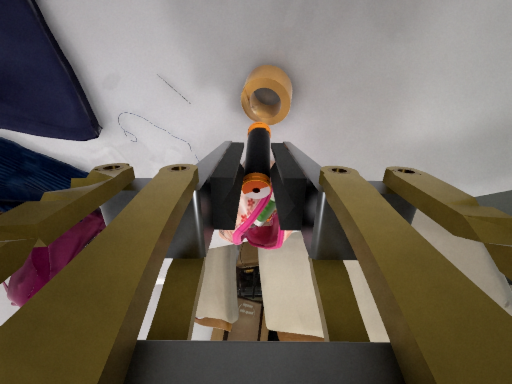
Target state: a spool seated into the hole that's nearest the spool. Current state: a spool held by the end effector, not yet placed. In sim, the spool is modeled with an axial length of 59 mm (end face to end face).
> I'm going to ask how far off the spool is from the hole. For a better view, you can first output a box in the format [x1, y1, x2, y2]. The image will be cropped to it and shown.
[210, 50, 370, 210]
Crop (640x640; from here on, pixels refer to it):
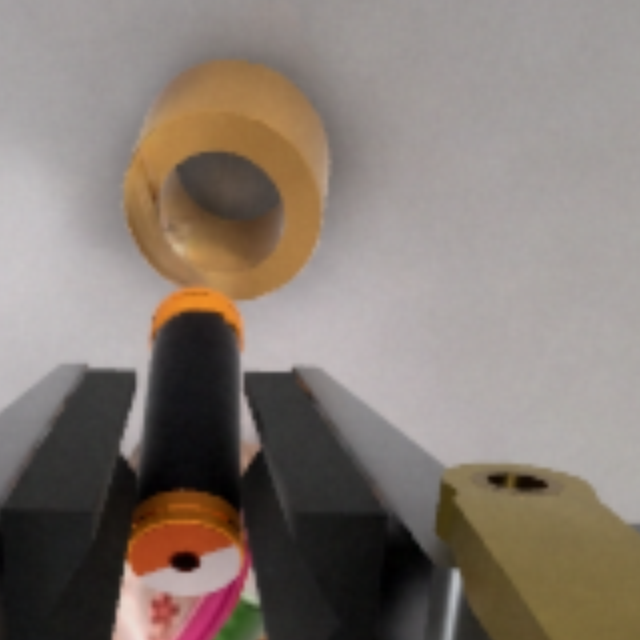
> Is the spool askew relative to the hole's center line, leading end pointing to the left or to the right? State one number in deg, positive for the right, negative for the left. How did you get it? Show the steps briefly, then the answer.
Leading end at [197, 326]
50 mm back along its center line: [187, 519]
If it were straight, that would be at [146, 533]
The difference has a component of 35.6 px to the right
At about 6.4 px/mm, that's 35.6 / 6.4 = 5.6 mm
Its back end leans asin(5.6 / 50) = 6° that way, so its leading end points to the left
So: -6
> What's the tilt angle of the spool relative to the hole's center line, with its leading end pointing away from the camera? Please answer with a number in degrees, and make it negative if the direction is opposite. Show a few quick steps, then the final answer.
If it were straight, the spool would be seen about 40° from end-on
It's seen about 35° from end-on
Its back end leans 40 - 35 = 5° nearer to the camera, so its leading end points further from the camera
So: +5
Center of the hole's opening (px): [221, 215]
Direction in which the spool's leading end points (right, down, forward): [0.04, -0.78, 0.63]
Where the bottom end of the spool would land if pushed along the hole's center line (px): [224, 216]
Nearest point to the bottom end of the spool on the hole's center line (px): [194, 325]
